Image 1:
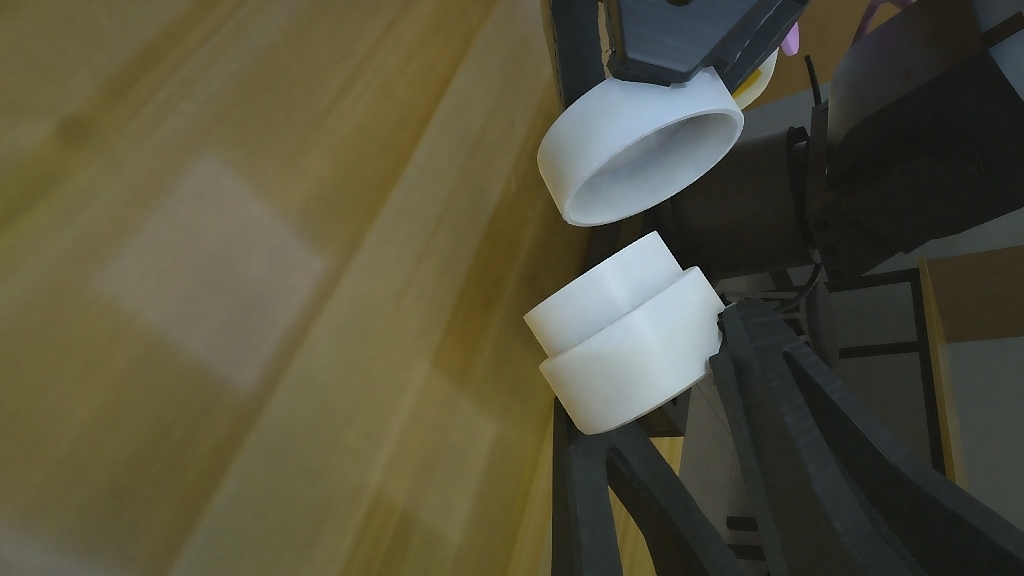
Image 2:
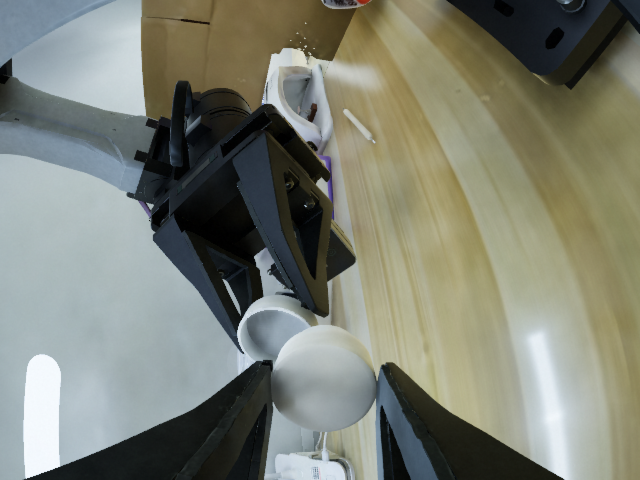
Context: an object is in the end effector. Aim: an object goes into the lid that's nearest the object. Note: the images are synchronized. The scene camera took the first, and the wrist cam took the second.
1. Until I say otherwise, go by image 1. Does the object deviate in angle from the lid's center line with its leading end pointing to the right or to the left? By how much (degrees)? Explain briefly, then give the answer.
Leading end at x=588, y=274
20 mm back along its center line: x=649, y=366
If it were straight, that would be at x=638, y=373
The difference has a component of 11.3 px to the right
At about 5.63 px/mm, that's 11.3 / 5.63 = 2.0 mm
Its tail end leans asin(2.0 / 20) = 6° that way, so its leading end points to the left
Final answer: 6° left
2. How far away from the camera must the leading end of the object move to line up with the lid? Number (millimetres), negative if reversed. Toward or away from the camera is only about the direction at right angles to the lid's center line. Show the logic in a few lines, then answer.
Image 1: leading end at x=588, y=274, lid at x=652, y=173
Image 2: leading end at x=325, y=359, lid at x=276, y=342
Let g be the gap along the axis, d the offset away from image 1's camera, and s the offset to the right in image 1
s ≈ -17.9 mm
In image 1 it looks 10.4 mm out along the axis: 0.94 g + 0.34 d + 0.03 s = 10.4
In image 2 it looks 0.8 mm out along the axis: 0.63 g - 0.76 d - 0.16 s = 0.8
Solving: g = 8.2 mm, d = 9.5 mm
Final answer: -9.5
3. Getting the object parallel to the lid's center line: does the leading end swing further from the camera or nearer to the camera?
further
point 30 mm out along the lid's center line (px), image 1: x=740, y=331
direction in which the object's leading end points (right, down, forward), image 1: [-0.54, -0.84, 0.09]
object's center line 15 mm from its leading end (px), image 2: x=323, y=379
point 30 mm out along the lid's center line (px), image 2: x=259, y=394
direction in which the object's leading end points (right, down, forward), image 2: [0.05, -0.06, 1.00]
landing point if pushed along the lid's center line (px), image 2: x=326, y=347
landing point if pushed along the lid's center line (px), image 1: x=570, y=237
